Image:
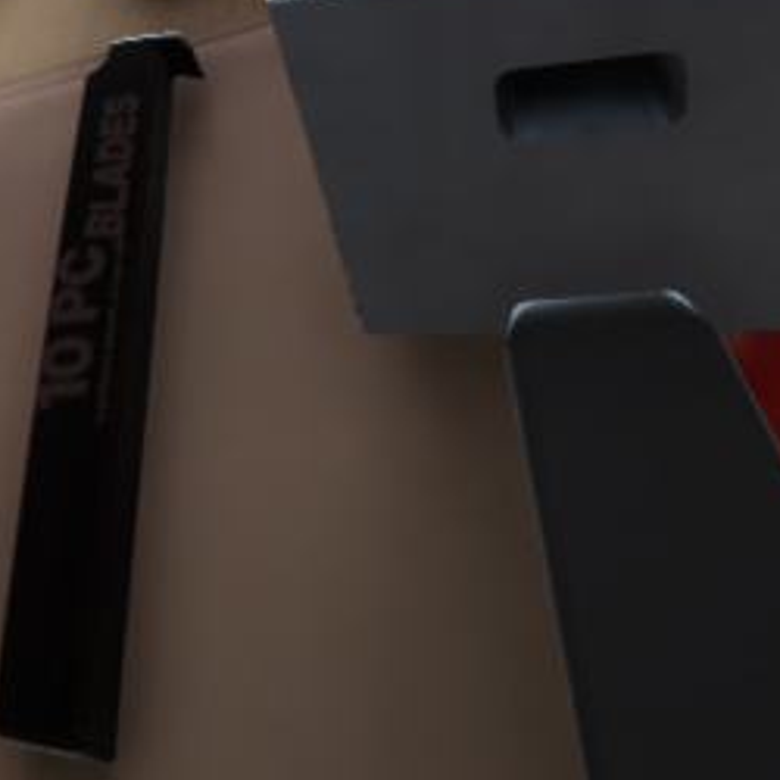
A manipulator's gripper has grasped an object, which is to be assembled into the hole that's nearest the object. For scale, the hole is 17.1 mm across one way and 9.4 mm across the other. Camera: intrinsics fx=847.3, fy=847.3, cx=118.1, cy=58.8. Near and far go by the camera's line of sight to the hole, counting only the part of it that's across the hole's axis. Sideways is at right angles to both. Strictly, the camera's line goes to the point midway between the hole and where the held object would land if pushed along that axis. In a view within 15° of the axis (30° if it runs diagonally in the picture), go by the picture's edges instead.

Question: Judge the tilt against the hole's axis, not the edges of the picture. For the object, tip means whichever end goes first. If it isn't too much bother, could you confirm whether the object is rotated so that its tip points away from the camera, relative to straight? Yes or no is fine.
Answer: Yes

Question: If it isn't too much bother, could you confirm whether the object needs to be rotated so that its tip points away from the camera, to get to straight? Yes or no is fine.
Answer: No

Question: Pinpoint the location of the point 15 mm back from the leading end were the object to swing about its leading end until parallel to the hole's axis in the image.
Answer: [641, 502]

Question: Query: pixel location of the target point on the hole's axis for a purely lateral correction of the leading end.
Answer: [646, 288]

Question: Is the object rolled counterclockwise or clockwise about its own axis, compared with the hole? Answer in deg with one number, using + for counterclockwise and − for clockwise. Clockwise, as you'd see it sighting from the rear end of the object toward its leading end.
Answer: +1

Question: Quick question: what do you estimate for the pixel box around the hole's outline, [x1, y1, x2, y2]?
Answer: [490, 48, 687, 142]

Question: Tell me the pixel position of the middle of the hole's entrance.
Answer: [587, 98]

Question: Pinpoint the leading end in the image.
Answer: [598, 324]

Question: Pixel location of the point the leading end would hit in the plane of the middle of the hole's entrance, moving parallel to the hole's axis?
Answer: [552, 133]

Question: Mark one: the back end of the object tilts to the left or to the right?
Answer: right

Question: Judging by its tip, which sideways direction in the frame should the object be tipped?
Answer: Right

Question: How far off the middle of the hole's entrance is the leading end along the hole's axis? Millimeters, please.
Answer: 25 mm

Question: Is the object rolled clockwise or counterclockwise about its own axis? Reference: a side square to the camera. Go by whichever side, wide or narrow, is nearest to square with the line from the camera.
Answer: clockwise

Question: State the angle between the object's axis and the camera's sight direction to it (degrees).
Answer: 45

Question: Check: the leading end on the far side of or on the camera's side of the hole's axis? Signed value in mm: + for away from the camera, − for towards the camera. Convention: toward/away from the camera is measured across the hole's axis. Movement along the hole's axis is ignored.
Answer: +4

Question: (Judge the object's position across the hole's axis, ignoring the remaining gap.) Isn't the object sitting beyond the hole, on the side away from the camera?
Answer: Yes

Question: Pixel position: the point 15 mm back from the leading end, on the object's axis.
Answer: [654, 488]

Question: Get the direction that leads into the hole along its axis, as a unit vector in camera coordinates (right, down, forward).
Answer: [0.25, -0.57, 0.79]

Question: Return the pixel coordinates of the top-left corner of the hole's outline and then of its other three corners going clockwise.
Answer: [490, 72], [687, 48], [687, 125], [501, 142]
